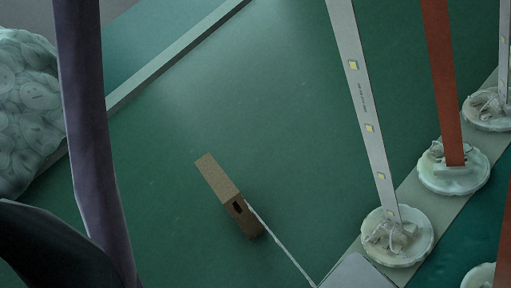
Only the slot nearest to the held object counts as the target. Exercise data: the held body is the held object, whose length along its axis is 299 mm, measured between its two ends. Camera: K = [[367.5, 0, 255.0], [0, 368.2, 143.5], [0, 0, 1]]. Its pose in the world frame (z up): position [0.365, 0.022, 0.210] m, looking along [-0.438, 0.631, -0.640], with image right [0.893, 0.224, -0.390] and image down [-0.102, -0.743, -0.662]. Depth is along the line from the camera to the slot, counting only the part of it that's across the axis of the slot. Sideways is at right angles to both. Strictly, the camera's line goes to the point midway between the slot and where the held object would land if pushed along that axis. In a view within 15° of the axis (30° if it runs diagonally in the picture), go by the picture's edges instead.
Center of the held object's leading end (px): (246, 203)
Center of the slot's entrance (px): (237, 207)
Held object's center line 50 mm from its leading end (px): (286, 255)
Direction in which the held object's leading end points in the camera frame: [-0.46, -0.47, 0.75]
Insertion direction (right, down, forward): [-0.47, -0.46, 0.76]

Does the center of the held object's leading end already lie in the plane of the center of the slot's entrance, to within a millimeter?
Yes
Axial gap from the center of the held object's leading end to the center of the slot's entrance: 0.2 mm
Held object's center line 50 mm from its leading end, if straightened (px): (286, 254)
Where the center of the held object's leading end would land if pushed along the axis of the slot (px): (246, 203)

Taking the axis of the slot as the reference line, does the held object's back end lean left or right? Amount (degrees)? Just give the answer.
0 degrees

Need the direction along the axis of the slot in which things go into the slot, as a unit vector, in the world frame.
[-0.70, 0.71, 0.00]

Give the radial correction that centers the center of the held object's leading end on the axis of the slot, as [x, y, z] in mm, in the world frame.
[-4.9, -4.8, 2.1]

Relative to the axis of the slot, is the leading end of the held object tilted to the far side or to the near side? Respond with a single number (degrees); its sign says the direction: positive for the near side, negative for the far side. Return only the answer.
0
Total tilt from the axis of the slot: 1 degree
